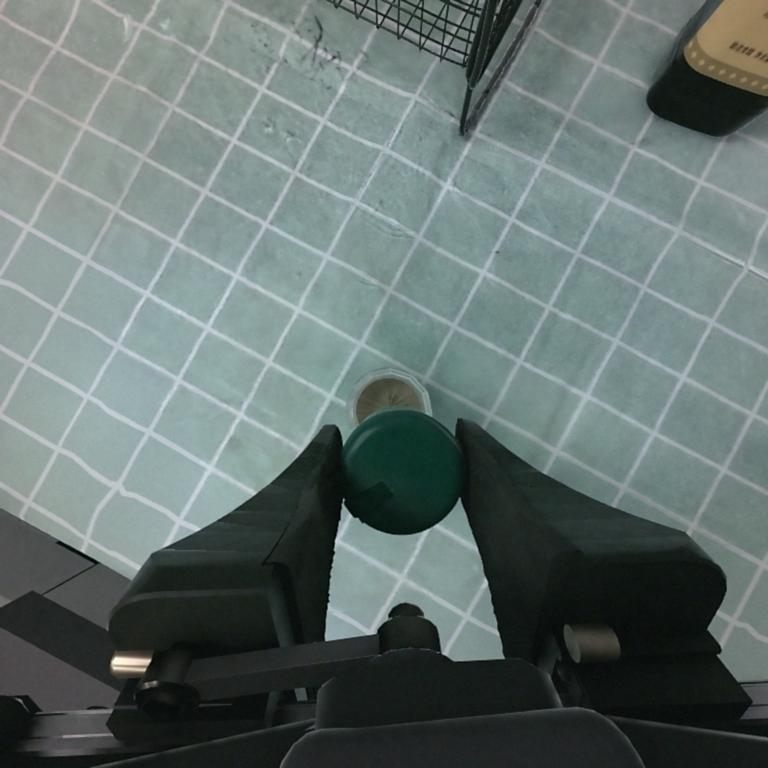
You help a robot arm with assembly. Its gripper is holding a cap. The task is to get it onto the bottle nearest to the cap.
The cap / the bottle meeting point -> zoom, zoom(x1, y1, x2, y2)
zoom(290, 350, 580, 640)
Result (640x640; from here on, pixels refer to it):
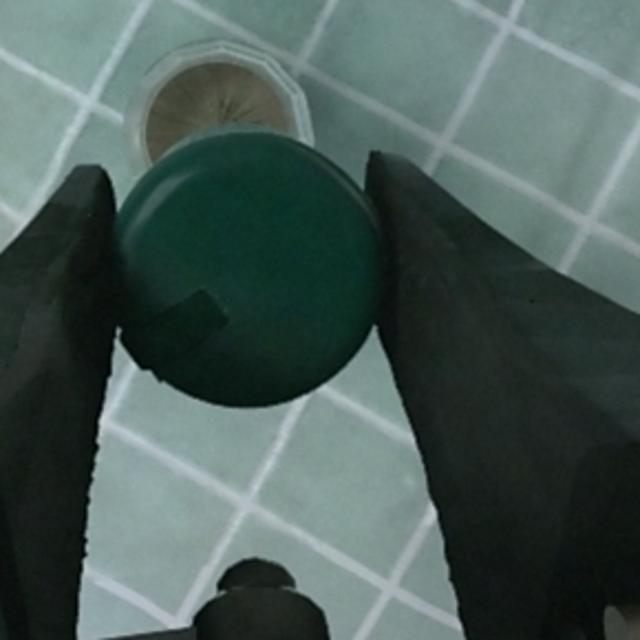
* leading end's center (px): (239, 226)
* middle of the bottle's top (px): (216, 136)
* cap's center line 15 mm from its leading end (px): (241, 259)
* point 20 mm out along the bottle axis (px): (214, 143)
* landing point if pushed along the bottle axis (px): (239, 223)
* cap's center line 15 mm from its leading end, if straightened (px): (240, 245)

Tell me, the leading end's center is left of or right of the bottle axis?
right

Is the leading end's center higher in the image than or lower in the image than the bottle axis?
lower

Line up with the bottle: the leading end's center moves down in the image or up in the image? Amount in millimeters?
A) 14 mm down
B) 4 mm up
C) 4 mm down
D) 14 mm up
D

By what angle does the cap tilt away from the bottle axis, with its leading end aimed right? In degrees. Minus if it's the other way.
0

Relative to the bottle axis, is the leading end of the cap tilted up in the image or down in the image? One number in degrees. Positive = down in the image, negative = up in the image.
-8

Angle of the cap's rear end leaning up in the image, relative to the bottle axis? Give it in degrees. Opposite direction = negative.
-8
